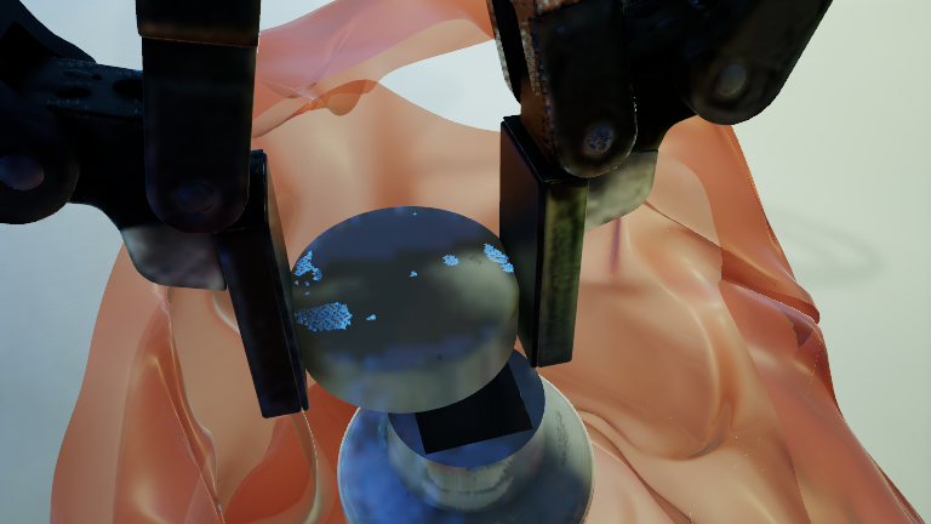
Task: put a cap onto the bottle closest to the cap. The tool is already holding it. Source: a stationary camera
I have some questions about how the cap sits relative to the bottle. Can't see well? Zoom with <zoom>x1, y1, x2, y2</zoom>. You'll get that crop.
<zoom>270, 124, 670, 524</zoom>
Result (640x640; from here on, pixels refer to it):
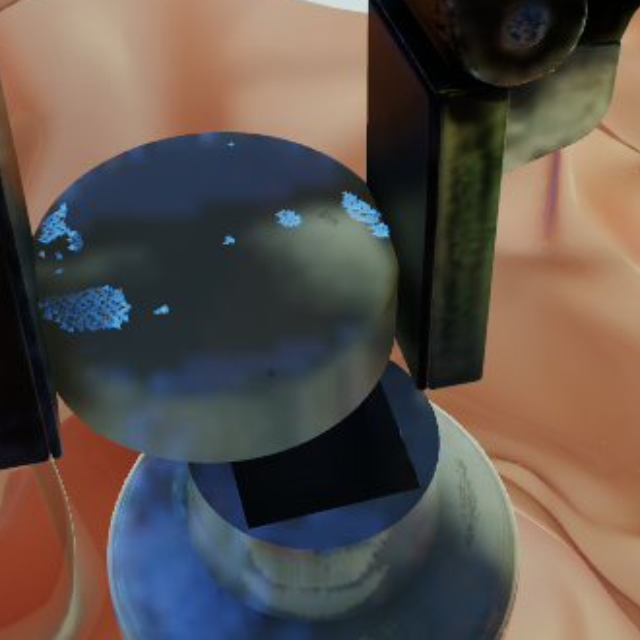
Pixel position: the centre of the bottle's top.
(312, 435)
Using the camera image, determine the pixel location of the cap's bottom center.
(219, 317)
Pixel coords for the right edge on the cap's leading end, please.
(394, 308)
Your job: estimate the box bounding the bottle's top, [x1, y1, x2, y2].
[184, 337, 438, 549]
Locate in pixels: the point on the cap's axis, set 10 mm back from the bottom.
(214, 253)
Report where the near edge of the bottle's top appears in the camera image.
(321, 550)
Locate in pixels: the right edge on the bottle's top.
(440, 428)
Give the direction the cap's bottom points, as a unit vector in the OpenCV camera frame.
[0.00, 0.73, 0.68]
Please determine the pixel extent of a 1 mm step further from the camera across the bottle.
6.8
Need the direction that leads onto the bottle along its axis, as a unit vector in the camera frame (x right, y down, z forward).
[0.00, 0.71, 0.71]
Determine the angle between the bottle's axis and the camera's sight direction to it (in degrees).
35
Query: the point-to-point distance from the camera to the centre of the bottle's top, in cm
15.2 cm
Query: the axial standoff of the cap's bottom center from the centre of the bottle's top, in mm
19.9
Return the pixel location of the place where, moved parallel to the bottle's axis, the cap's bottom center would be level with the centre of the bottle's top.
(228, 422)
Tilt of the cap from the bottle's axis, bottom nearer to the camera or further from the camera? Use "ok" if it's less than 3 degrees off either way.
ok
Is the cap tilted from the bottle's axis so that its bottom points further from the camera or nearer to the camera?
Nearer
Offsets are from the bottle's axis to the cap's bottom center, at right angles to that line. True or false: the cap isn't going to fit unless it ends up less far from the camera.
True
